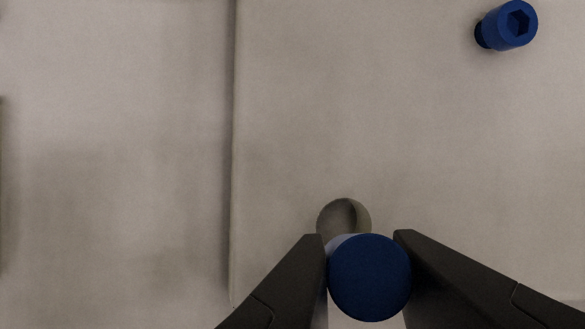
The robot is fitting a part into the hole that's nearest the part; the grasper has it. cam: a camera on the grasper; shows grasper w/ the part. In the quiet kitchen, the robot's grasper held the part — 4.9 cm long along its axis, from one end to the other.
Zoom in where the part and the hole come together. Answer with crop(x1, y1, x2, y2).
crop(280, 89, 520, 329)
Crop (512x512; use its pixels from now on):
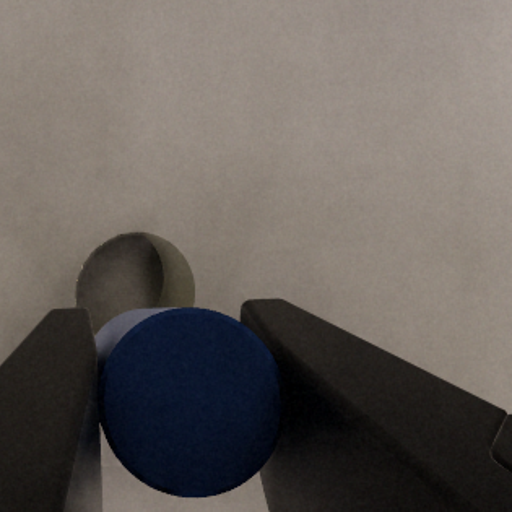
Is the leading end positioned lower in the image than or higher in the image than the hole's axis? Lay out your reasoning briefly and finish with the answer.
Leading end at [146, 370], hole at [136, 294]
Gap along the axis ≈ 6.1 mm
Pushed straight in, it lands at [132, 359]
Its miss has a component of 65.4 px down in the image
Scale that way ≈ 7.28 px/mm
Offset = 65.4 / 7.28 = 9.0 mm
So: Lower
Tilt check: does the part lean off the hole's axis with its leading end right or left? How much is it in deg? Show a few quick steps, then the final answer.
Leading end at [146, 370]
30 mm back along its center line: [169, 386]
If it were straight, that would be at [233, 437]
The difference has a component of 60.3 px left
At about 9.24 px/mm, that's 60.3 / 9.24 = 6.5 mm
Its back end leans asin(6.5 / 30) = 13° that way, so its leading end points right
So: 13° right
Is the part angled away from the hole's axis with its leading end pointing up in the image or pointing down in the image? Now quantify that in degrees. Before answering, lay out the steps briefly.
Leading end at [146, 370]
30 mm back along its center line: [169, 386]
If it were straight, that would be at [233, 437]
The difference has a component of 51.1 px up in the image
At about 9.61 px/mm, that's 51.1 / 9.61 = 5.3 mm
Its back end leans asin(5.3 / 30) = 10° that way, so its leading end points down in the image
So: 10° down
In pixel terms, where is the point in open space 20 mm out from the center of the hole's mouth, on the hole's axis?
[185, 321]
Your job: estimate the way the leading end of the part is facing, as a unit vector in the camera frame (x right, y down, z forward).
[0.03, 0.14, 0.99]
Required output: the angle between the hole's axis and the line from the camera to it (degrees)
19
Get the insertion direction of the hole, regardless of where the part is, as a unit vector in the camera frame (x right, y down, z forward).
[-0.19, -0.04, 0.98]
